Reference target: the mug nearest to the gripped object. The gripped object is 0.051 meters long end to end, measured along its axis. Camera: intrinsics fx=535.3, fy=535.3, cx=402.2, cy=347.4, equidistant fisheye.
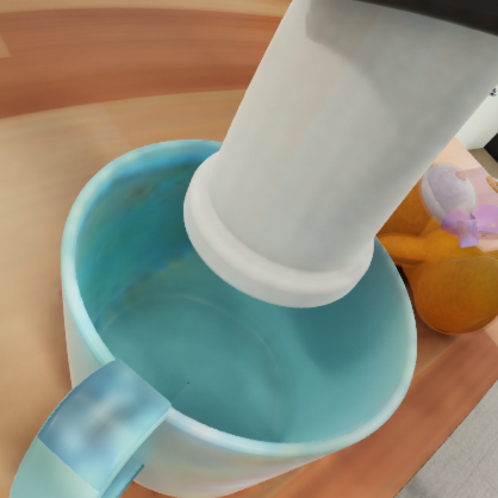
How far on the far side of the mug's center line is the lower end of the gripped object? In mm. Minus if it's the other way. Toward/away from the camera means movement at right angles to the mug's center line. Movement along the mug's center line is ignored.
5
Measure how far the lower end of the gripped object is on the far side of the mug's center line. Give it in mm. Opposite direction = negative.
5
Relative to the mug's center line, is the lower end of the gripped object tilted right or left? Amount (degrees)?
right, 3°
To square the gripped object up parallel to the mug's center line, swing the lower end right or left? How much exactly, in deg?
left, 3°
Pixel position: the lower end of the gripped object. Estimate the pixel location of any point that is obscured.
(275, 230)
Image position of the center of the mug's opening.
(259, 267)
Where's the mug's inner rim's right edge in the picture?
(407, 363)
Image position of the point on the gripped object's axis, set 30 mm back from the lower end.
(374, 70)
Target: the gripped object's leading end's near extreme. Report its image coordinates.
(235, 292)
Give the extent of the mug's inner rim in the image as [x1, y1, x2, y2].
[74, 144, 409, 441]
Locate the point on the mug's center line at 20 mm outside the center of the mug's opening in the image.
(325, 171)
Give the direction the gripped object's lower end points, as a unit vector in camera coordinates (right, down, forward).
[-0.53, 0.51, 0.68]
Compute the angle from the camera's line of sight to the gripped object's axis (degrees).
49°
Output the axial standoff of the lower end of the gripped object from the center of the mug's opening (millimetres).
4 mm
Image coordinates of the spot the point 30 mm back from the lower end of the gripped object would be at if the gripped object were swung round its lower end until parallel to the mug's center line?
(387, 74)
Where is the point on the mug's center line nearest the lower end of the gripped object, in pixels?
(269, 252)
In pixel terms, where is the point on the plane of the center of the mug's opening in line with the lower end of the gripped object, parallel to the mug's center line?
(266, 245)
